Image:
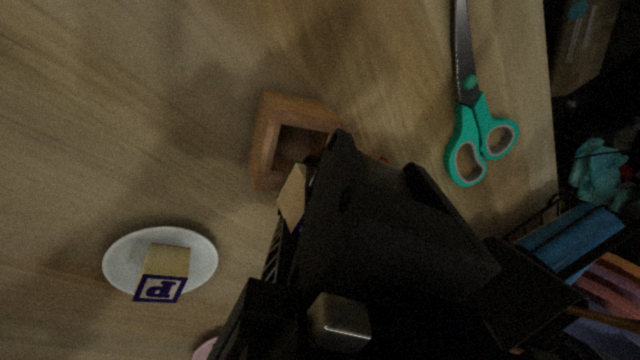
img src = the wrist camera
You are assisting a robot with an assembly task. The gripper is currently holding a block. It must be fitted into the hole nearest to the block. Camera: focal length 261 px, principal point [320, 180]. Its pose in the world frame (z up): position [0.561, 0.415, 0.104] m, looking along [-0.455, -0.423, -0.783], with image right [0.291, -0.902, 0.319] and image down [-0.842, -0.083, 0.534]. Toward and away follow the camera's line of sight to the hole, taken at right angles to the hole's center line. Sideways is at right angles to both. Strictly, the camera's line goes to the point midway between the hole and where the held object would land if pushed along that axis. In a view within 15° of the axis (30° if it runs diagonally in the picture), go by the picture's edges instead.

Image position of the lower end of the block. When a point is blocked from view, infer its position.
[305, 184]
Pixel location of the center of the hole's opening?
[299, 151]
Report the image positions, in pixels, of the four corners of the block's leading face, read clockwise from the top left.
[295, 161], [334, 170], [313, 203], [275, 198]
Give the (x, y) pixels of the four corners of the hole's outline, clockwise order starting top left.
[281, 124], [329, 132], [315, 175], [270, 170]
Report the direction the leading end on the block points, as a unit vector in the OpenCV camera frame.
[-0.38, -0.63, 0.68]
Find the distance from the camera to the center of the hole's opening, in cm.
16.1 cm
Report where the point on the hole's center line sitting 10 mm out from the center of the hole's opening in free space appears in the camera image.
[304, 159]
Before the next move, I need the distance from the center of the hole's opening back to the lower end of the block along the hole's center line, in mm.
9.4 mm
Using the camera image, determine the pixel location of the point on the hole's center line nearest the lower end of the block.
[303, 159]
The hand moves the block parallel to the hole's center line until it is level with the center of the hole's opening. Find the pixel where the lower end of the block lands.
[301, 176]
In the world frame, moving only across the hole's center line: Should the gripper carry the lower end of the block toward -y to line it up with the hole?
no
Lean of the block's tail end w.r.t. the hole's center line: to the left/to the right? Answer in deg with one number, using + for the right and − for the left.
1
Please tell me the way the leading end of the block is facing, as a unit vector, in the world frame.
[0.11, 0.11, -0.99]
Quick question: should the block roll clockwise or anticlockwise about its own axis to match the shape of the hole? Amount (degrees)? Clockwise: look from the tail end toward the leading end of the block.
anticlockwise, 10°
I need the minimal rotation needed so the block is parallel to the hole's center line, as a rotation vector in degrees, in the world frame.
[-6, 6, 0]
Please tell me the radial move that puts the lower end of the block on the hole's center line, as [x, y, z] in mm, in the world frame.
[17.3, 5.7, 0.0]
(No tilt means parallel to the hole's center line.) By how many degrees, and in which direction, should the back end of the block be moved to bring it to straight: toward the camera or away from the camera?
9°, toward the camera
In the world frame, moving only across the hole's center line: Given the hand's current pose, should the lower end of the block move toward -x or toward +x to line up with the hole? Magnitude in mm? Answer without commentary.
+x, 17.3 mm
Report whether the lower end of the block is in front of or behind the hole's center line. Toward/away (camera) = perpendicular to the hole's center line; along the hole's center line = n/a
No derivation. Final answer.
behind
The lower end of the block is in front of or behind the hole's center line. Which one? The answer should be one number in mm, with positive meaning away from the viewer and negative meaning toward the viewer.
17.0
